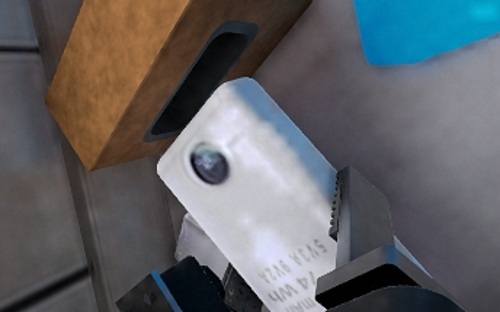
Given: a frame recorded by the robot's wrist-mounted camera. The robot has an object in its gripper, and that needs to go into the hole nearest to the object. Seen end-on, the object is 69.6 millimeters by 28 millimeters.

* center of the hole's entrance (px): (197, 88)
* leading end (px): (196, 121)
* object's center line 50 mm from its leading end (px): (262, 198)
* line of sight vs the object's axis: 76°
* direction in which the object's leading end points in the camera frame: [-0.65, -0.76, 0.11]
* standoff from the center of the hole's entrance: 13.9 mm
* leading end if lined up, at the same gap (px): (213, 108)
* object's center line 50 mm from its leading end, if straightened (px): (257, 202)
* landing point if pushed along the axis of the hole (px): (180, 101)

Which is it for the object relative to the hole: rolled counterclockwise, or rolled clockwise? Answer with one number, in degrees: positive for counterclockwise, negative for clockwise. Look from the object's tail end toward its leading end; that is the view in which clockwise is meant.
2

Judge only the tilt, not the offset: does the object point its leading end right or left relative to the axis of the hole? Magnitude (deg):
left, 3°

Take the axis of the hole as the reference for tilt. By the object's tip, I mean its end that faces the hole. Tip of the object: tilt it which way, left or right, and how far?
3° to the right

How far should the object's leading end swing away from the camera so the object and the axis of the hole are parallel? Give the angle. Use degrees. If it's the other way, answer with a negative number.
8

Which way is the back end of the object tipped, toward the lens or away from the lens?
Away from the lens

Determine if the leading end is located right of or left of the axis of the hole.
left

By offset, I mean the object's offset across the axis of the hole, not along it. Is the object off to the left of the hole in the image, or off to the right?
It's off to the left.
